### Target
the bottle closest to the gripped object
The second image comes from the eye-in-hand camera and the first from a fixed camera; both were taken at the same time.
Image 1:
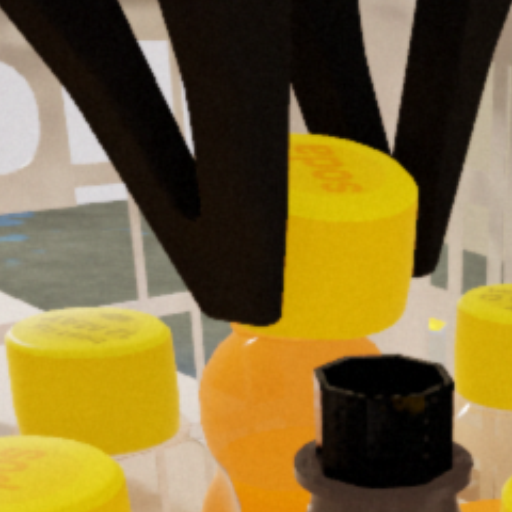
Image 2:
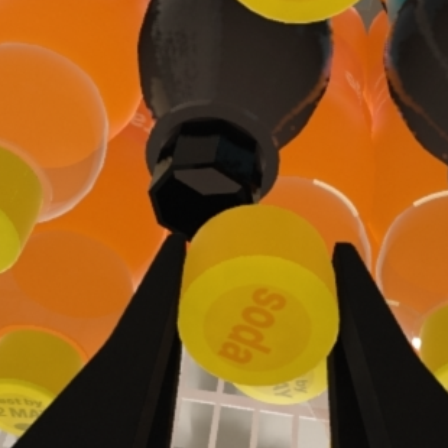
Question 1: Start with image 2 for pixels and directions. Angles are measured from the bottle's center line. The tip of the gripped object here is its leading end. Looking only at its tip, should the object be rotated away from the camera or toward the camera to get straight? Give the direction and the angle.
Toward the camera, 13°
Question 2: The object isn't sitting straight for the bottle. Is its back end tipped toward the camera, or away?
Toward
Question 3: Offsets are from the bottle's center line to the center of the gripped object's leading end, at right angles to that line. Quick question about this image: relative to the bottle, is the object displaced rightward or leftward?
It's displaced rightward.
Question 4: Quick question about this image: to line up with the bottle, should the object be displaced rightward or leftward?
It should be displaced leftward.
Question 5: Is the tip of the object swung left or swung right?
It's swung left.
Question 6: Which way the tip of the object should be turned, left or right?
It should be turned to the right.
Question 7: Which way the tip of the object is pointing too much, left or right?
It points too much to the left.
